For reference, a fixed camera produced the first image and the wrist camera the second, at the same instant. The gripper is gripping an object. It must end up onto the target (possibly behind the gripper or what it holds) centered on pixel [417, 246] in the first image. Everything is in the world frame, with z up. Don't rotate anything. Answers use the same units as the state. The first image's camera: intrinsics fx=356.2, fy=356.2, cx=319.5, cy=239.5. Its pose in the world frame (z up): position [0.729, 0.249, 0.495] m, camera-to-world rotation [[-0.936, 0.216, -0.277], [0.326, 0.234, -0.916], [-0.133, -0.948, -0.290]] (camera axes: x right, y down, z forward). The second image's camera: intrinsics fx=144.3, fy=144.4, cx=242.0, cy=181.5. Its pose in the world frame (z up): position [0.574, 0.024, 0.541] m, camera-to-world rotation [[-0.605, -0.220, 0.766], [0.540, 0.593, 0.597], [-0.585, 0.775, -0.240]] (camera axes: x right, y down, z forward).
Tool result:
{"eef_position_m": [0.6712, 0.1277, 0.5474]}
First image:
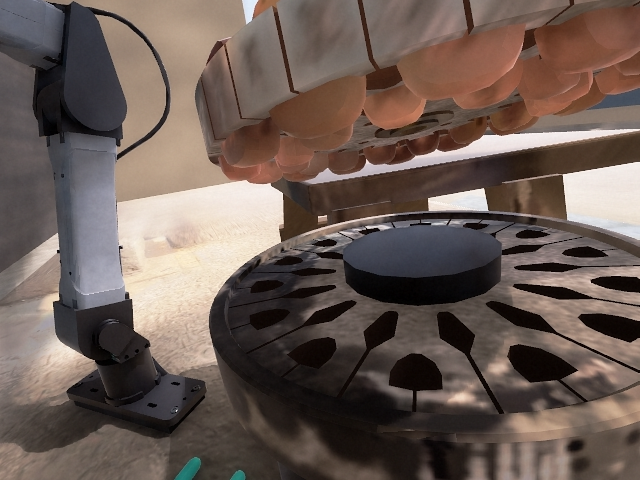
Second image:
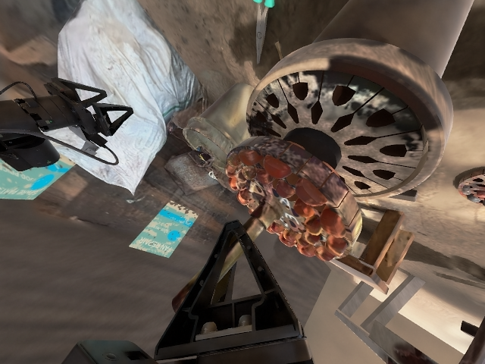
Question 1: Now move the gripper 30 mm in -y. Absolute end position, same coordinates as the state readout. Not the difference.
[0.6712, 0.0977, 0.5474]
